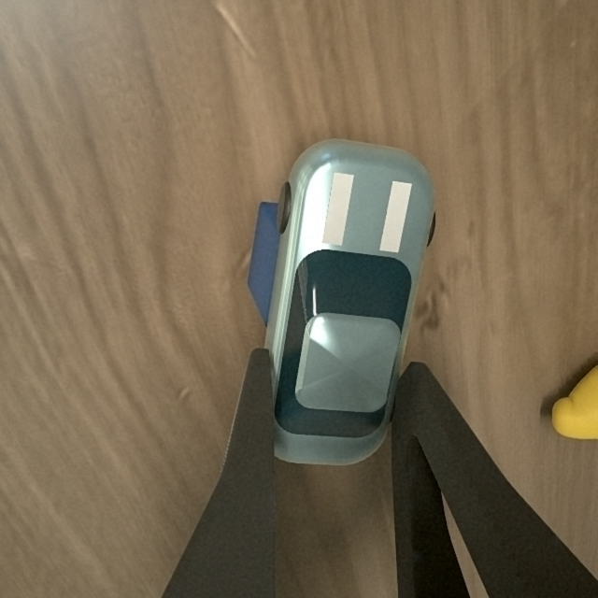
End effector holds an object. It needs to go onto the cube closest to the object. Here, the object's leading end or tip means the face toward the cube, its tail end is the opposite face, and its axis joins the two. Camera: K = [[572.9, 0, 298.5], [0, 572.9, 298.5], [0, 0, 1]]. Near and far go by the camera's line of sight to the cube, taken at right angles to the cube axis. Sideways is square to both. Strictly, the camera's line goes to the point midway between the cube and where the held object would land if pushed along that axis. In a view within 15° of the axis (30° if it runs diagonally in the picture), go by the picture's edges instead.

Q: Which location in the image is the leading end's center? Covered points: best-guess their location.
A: [333, 303]

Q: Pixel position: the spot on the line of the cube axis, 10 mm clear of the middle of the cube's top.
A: [336, 305]

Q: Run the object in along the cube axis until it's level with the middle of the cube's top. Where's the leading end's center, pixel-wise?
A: [322, 287]

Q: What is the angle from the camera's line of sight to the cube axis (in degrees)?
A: 32

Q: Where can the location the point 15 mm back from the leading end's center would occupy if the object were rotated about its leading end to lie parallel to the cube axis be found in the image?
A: [356, 336]

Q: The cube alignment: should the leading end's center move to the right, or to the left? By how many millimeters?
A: 0.2 mm right

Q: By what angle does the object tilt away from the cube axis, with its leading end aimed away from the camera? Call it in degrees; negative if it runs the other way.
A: +14

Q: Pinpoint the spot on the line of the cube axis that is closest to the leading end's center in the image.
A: [334, 302]

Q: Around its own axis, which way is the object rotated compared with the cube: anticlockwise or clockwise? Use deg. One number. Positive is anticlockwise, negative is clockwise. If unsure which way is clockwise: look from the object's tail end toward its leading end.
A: -1

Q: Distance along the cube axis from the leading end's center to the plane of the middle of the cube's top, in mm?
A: 8.5 mm

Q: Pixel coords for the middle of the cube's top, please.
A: [322, 286]

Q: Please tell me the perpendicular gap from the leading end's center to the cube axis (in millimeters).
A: 0.2
